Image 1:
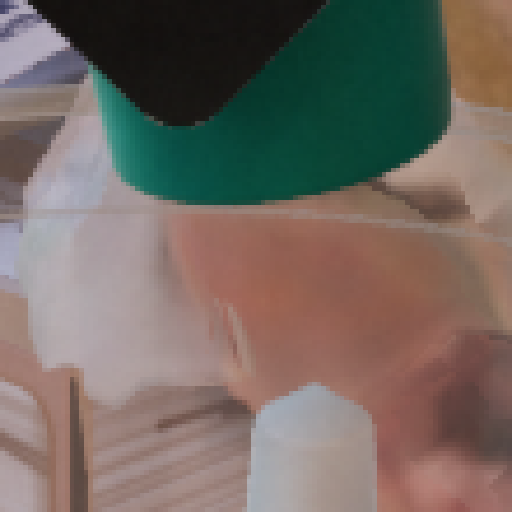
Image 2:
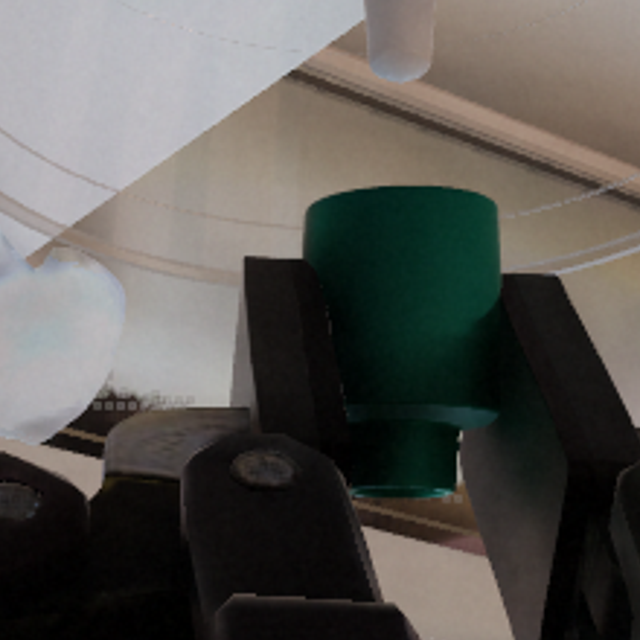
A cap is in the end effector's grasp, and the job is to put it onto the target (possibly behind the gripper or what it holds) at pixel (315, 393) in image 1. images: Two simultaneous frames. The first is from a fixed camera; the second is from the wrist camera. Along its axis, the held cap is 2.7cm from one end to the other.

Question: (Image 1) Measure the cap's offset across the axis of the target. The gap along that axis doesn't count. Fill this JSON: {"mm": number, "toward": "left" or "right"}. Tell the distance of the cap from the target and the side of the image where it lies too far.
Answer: {"mm": 1.9, "toward": "left"}
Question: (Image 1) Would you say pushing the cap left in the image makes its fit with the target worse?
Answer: Yes
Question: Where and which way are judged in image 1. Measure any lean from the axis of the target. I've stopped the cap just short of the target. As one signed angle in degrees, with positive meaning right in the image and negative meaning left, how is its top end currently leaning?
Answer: -11.1°
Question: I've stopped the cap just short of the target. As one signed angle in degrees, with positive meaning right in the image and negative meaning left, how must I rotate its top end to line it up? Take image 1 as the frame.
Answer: 11.1°
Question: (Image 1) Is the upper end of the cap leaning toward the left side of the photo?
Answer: Yes
